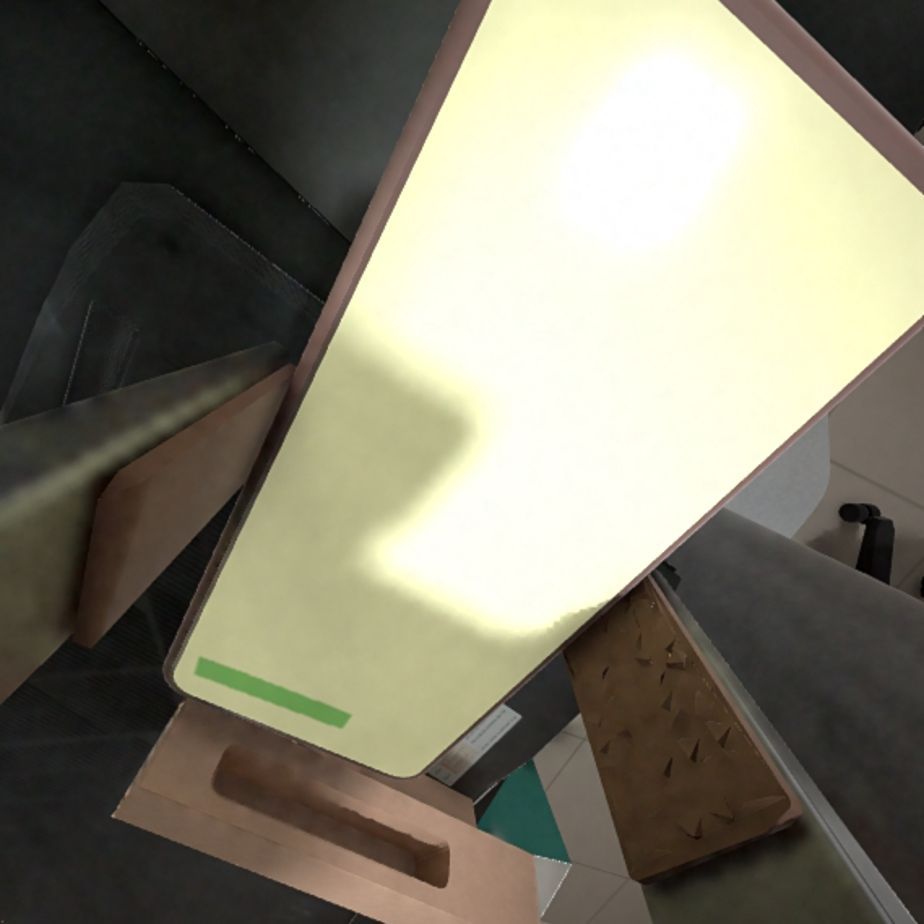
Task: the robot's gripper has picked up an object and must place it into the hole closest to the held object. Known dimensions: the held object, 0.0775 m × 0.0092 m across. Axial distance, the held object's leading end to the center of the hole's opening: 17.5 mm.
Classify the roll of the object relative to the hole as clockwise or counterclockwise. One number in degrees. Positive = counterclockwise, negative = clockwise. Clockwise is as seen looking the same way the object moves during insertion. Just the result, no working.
1
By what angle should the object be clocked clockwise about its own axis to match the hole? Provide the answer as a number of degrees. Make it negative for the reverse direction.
1
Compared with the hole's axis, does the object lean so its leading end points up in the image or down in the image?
Down
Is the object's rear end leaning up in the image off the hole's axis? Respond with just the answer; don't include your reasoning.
Yes
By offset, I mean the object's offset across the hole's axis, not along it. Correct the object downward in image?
Yes
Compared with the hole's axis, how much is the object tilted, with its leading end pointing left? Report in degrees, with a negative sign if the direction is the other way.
-3
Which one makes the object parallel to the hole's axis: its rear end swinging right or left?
Right
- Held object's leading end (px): x=292, y=727
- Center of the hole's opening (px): x=341, y=818
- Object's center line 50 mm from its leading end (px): x=376, y=616
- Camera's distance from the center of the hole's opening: 16.3 cm
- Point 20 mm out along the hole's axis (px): x=376, y=799
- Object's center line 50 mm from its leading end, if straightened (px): x=387, y=643
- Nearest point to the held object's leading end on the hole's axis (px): x=371, y=802
